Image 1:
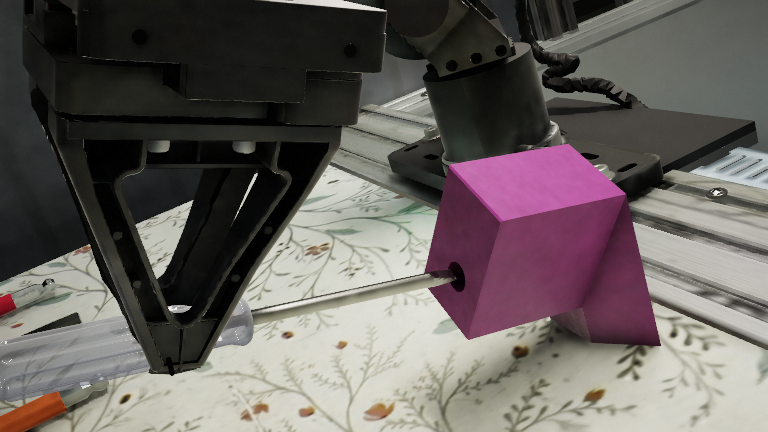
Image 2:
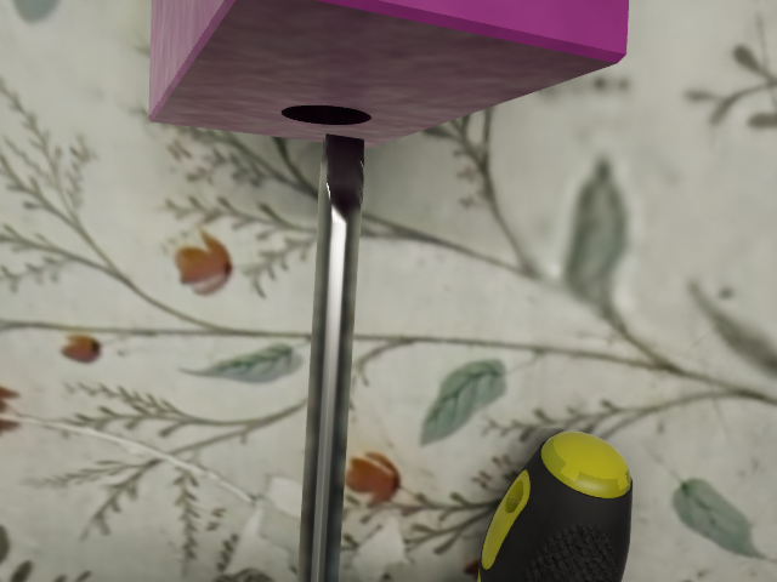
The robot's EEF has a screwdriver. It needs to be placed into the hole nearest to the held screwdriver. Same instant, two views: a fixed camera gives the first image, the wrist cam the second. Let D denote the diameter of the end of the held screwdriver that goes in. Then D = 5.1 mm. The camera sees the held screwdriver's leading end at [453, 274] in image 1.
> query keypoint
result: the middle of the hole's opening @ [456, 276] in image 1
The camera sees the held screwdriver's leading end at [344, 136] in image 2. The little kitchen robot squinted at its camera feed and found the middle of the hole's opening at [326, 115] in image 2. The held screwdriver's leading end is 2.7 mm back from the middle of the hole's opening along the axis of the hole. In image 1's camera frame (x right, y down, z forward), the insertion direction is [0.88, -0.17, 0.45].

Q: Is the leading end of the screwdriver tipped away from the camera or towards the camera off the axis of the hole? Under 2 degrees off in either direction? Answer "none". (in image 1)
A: none

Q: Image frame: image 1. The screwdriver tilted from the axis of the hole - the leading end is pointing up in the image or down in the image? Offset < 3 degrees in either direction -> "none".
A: none

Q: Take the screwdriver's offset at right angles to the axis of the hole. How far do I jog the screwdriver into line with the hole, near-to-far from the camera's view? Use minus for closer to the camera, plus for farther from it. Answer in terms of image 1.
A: +2.9 mm

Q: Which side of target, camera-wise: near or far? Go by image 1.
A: Near.
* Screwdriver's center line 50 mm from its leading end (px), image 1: [313, 304]
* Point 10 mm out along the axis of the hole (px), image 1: [431, 283]
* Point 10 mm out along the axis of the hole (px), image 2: [323, 202]
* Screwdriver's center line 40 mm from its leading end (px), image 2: [323, 487]
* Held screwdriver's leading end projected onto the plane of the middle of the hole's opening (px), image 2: [345, 112]
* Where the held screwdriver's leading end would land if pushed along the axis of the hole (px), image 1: [460, 272]
